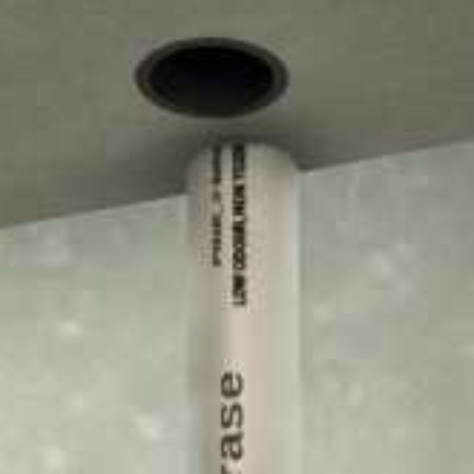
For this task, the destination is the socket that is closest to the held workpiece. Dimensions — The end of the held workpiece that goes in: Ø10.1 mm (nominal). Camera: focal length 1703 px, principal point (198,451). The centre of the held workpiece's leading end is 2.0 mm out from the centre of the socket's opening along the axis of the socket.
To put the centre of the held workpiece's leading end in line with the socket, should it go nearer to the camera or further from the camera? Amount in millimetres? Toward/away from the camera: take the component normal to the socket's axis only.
11.5 mm nearer
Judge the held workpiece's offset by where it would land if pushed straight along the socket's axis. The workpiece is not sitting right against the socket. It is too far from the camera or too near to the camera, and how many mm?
Too far from the camera, by 11.5 mm.
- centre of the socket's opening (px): (211,79)
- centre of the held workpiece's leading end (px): (242,163)
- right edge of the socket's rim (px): (274,79)
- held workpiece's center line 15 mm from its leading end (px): (242,314)
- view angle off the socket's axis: 59 degrees
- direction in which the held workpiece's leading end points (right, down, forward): [0.01, -0.95, 0.30]
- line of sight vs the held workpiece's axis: 63 degrees
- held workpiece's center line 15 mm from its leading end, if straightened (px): (241,313)
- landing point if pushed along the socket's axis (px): (242,144)
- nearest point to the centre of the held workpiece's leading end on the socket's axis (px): (211,100)
